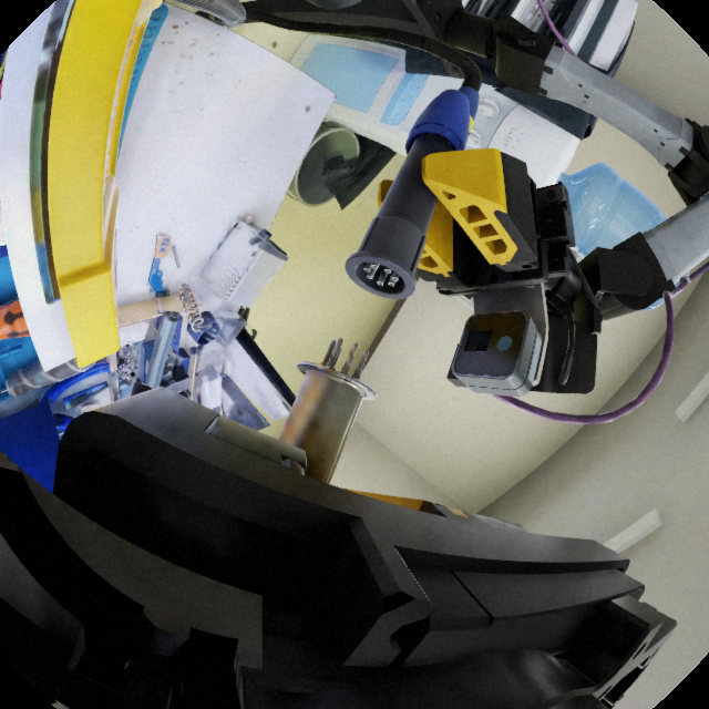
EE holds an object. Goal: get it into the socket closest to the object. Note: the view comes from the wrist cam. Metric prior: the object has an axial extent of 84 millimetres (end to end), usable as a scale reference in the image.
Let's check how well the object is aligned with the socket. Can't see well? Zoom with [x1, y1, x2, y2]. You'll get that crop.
[220, 210, 530, 520]
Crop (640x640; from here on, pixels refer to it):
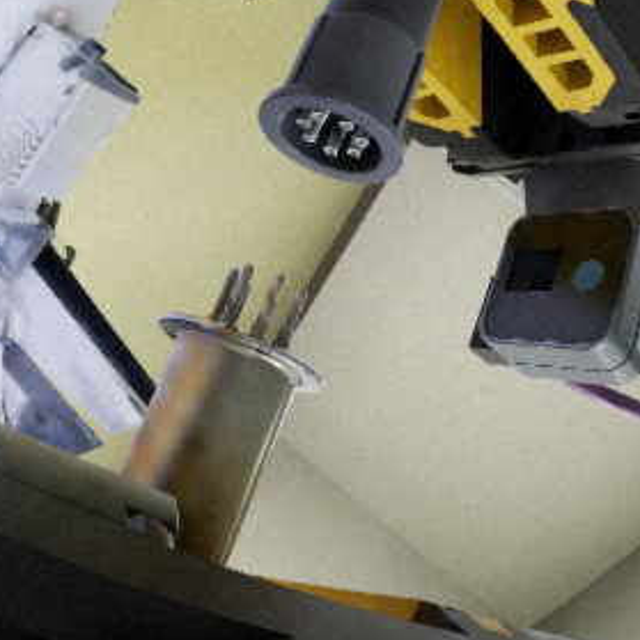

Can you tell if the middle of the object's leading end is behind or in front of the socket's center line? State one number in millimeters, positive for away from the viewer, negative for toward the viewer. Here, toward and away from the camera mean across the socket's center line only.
-6.6

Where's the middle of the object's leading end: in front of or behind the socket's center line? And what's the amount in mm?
In front, 6.6 mm

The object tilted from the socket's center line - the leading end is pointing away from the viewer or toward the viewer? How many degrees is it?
Away, 2 deg

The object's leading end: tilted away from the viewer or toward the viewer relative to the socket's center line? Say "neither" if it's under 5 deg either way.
neither
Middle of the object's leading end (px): [270, 283]
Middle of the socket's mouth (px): [329, 142]
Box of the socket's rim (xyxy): [278, 108, 381, 173]
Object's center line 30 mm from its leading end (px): [201, 450]
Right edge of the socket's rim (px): [379, 164]
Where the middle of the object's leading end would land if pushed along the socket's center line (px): [336, 126]
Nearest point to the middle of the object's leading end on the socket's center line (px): [266, 292]
